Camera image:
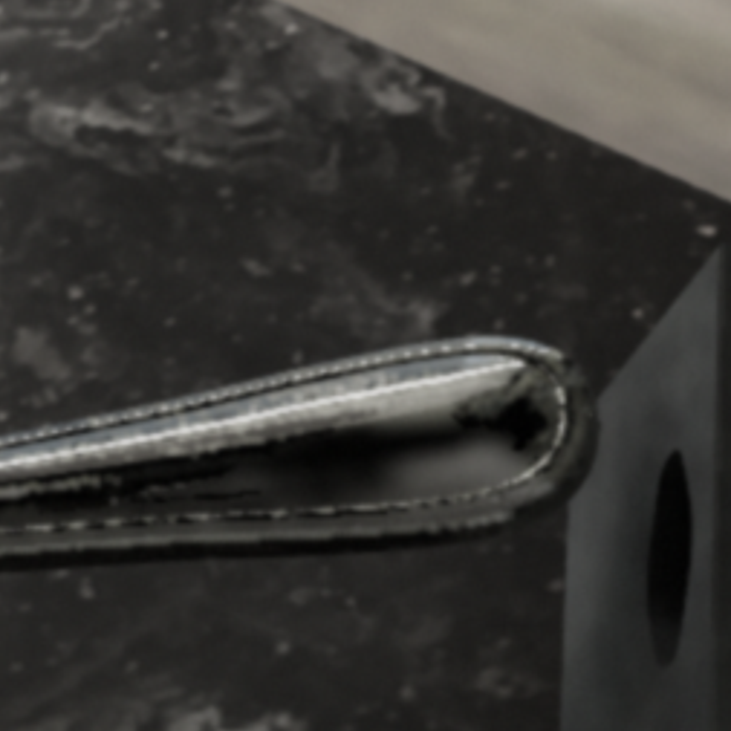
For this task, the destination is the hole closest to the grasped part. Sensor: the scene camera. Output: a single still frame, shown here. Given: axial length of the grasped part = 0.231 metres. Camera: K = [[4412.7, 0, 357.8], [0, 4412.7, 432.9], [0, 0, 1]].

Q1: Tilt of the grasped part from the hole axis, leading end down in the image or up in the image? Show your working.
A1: Leading end at (598, 419)
50 mm back along its center line: (110, 490)
If it were straight, that would be at (105, 320)
The difference has a component of 166.3 px down in the image
At about 10.22 px/mm, that's 166.3 / 10.22 = 16.3 mm
Its tail end leans asin(16.3 / 50) = 19° that way, so its leading end points up in the image
=> Up
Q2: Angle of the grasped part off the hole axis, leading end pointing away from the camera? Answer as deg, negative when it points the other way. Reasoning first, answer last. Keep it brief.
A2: If it were straight, the grasped part would be seen about 73° from end-on
It's seen about 99° from end-on
Its tail end leans 99 - 73 = 26° away from the camera, so its leading end points toward the camera
=> -26
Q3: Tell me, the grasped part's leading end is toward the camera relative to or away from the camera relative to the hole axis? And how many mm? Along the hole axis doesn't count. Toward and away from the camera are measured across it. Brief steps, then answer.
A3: Leading end at (598, 419), hole at (669, 559)
Gap along the axis ≈ 6.4 mm
Pushed straight in, it lands at (658, 431)
Its miss has a component of 35.2 px away from the camera
Scale that way ≈ 3.19 px/mm
Offset = 35.2 / 3.19 = 11.0 mm
=> Away, 11.0 mm
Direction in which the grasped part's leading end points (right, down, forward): [0.97, -0.14, -0.21]
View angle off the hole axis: 72°
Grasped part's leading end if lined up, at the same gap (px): (607, 547)
